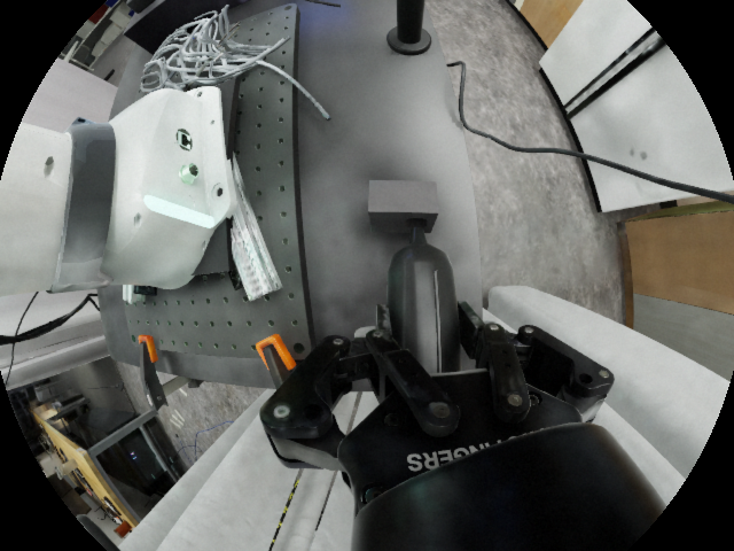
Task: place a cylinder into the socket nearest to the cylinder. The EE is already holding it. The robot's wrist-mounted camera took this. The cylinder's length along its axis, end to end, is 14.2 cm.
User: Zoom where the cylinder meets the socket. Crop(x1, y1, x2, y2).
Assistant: crop(330, 190, 450, 310)
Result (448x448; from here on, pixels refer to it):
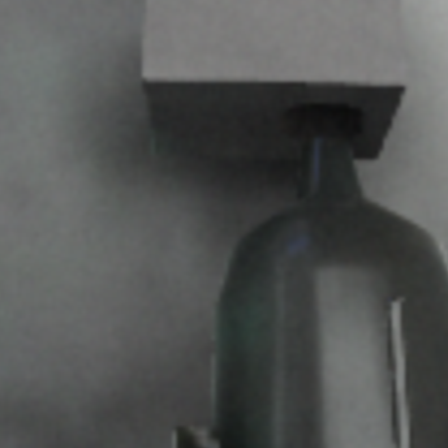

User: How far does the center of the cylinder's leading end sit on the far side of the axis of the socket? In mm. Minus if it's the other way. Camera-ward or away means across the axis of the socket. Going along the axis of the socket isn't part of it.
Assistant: 0

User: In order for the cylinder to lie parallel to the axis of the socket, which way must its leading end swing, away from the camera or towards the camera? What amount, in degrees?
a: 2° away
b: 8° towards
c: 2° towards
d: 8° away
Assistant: b

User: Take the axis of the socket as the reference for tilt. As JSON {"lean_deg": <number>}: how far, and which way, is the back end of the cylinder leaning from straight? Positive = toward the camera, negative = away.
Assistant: {"lean_deg": 8}

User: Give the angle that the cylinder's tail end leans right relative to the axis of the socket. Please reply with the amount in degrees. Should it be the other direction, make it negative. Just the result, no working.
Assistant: 2

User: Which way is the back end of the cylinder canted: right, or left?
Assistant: It's canted right.

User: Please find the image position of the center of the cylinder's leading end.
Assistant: (326, 148)

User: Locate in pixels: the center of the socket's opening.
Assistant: (323, 122)

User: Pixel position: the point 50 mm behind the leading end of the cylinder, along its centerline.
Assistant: (340, 388)

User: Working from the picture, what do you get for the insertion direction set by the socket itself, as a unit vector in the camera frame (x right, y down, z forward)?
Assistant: [0.03, -0.97, 0.24]

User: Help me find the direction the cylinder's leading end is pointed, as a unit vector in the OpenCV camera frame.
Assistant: [0.03, -0.93, 0.37]

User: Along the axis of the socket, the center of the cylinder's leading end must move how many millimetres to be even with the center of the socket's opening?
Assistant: 6 mm

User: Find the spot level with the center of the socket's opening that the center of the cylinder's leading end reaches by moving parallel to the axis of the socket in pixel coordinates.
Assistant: (325, 122)

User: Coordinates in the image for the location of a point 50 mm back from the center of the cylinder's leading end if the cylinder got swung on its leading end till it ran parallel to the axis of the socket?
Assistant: (330, 397)
